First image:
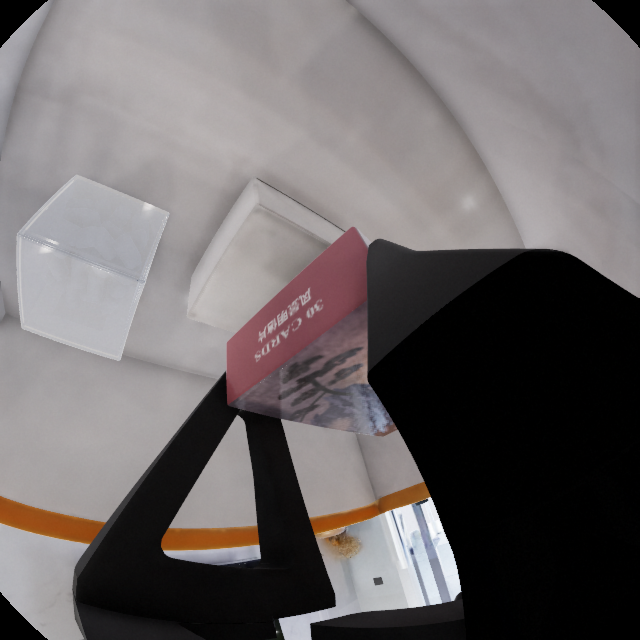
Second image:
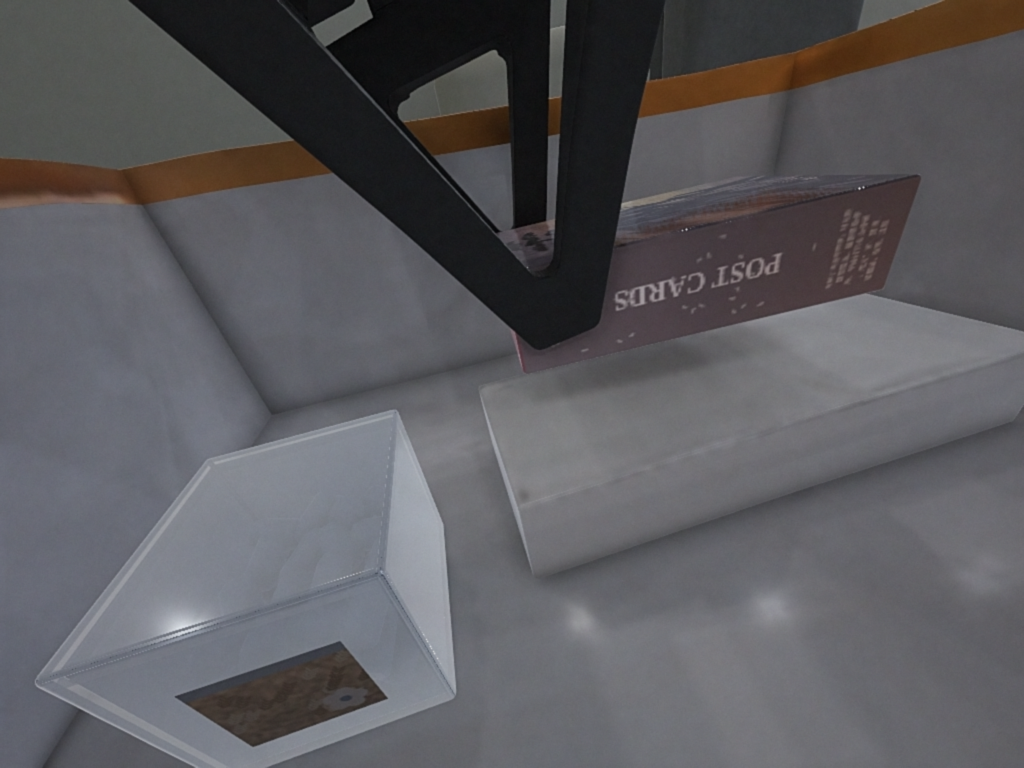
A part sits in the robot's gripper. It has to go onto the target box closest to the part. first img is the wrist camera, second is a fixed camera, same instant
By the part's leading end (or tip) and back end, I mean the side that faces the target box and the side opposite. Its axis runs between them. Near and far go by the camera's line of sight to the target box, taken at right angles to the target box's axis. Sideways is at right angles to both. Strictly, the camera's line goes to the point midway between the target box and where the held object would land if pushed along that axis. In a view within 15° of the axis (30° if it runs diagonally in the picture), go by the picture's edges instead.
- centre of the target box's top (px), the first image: (360, 328)
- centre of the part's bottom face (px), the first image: (364, 340)
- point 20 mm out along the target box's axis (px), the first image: (374, 363)
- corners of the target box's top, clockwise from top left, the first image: (258, 201), (465, 333), (400, 380), (184, 319)
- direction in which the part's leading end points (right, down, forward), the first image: [-0.20, -0.73, 0.65]
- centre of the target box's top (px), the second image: (731, 364)
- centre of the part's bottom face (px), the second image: (650, 299)
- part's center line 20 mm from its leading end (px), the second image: (650, 225)
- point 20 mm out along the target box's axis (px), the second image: (741, 299)
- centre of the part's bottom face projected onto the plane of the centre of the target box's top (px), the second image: (648, 365)
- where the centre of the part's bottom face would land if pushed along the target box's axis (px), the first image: (347, 299)
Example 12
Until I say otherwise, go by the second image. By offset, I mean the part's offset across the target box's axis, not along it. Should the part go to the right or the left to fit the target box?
It should go to the right.
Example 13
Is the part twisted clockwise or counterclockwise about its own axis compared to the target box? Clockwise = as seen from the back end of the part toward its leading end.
clockwise
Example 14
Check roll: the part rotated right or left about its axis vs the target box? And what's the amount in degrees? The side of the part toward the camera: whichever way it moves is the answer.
left, 7°
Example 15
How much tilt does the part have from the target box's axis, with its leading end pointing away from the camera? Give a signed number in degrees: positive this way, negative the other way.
1
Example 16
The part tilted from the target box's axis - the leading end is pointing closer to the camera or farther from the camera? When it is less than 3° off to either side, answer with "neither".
neither
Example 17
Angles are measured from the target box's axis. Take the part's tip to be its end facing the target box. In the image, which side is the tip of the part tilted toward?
Right
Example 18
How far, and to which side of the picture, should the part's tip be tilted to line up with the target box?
2° to the left
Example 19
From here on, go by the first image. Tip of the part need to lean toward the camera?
Yes
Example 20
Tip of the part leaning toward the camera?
No
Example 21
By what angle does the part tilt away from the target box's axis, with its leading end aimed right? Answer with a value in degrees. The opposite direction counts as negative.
1
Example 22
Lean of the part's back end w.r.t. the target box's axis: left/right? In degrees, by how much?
left, 1°
